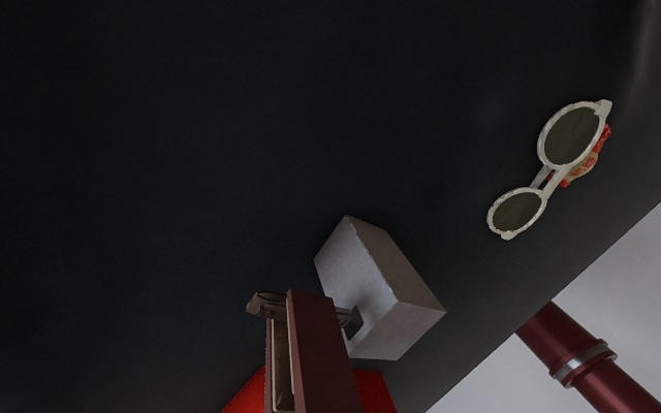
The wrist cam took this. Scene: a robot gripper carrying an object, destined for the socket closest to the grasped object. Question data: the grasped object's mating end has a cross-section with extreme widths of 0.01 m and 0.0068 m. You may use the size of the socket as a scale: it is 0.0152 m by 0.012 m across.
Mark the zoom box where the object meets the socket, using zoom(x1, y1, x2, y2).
zoom(290, 270, 400, 380)
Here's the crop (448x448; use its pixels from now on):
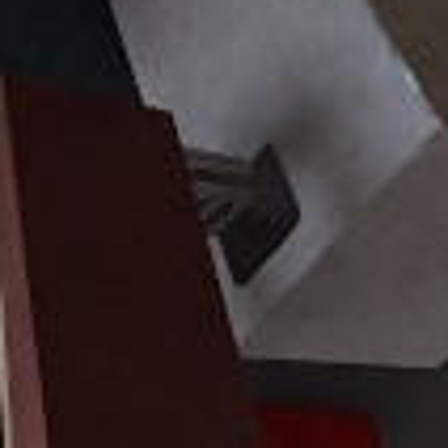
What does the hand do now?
Roll the object 6° counterclockwise, as seen from its back end. Then guide it straight in.
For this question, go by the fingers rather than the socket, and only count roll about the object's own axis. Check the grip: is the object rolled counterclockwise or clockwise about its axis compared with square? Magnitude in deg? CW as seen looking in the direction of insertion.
0°
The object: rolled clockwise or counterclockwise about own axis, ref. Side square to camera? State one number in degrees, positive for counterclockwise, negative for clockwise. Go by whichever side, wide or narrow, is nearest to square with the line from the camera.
36
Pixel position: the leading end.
[233, 198]
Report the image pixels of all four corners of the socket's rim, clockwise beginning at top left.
[270, 138], [305, 218], [237, 294], [208, 211]
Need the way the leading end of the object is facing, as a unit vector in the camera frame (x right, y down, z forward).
[0.80, 0.33, 0.50]
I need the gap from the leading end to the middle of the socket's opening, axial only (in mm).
2 mm
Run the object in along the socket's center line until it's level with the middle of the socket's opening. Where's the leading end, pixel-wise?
[247, 200]
